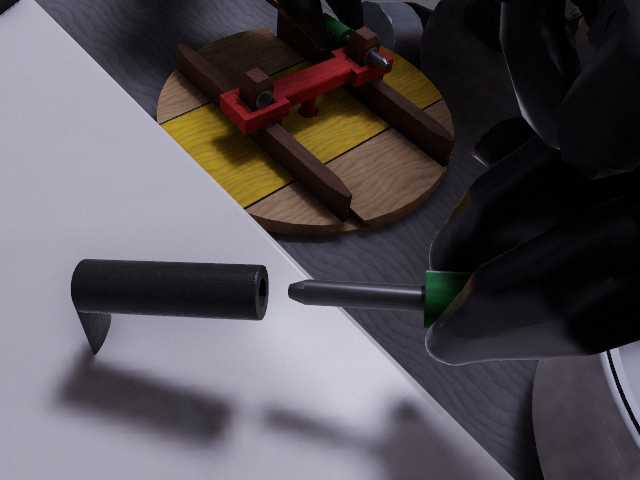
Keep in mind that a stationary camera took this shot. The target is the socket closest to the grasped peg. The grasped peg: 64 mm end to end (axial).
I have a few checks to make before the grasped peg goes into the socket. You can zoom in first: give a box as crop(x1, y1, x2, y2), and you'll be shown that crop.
crop(220, 200, 420, 400)
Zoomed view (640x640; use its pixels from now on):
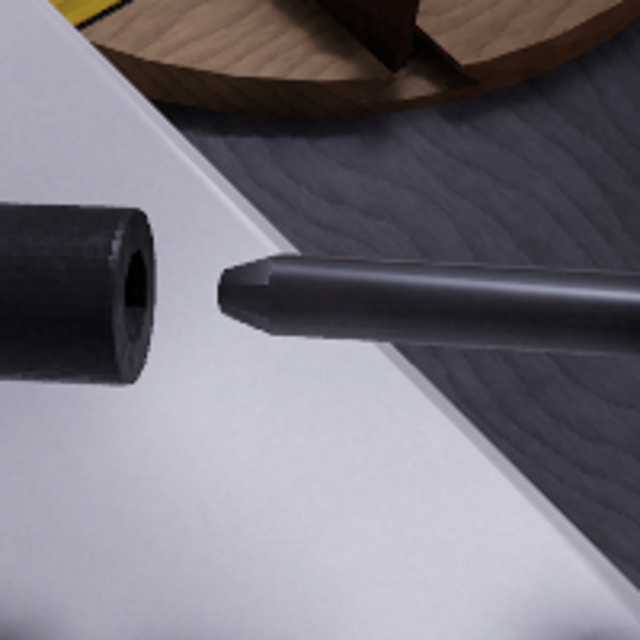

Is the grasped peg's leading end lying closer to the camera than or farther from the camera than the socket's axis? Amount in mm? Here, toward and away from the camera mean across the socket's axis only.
5.7 mm farther

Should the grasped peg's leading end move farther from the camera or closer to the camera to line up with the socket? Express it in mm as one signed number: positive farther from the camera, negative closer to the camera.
-5.7

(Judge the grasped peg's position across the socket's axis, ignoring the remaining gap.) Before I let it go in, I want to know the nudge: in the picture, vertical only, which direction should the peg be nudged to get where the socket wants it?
Down

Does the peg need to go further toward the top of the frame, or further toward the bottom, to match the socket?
Further toward the bottom

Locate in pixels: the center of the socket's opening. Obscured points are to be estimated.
[135, 296]

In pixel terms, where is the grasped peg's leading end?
[221, 291]

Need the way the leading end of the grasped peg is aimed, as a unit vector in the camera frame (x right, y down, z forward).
[-0.99, -0.04, 0.16]

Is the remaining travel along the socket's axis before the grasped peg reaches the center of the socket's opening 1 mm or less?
No

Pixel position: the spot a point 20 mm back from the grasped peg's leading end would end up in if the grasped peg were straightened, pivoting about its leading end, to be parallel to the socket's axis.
[442, 299]

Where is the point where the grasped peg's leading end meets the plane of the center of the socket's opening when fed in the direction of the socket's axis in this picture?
[151, 288]

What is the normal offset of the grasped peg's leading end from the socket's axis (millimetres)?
5.8
